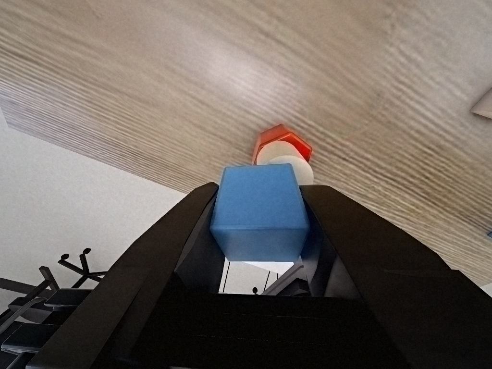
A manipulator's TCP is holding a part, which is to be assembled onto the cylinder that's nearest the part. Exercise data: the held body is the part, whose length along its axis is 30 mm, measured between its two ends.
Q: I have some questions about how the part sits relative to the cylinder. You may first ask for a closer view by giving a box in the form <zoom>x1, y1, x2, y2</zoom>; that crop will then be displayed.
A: <zoom>180, 90, 380, 290</zoom>
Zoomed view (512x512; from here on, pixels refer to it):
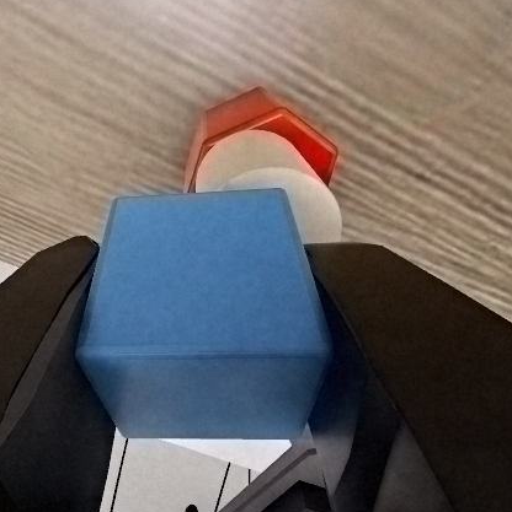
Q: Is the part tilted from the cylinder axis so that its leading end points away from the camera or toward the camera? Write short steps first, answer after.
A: Leading end at (200, 249)
20 mm back along its center line: (203, 341)
If it were straight, that would be at (201, 320)
The difference has a component of 25.1 px away from the camera
At about 5.04 px/mm, that's 25.1 / 5.04 = 5.0 mm
Its tail end leans asin(5.0 / 20) = 14° that way, so its leading end points toward the camera
So: Toward
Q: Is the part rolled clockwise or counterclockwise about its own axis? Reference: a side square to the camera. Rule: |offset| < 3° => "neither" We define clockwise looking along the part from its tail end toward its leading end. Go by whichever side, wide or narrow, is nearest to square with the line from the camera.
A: neither
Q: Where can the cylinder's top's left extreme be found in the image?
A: (195, 249)
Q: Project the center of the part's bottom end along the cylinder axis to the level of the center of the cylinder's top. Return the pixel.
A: (200, 238)
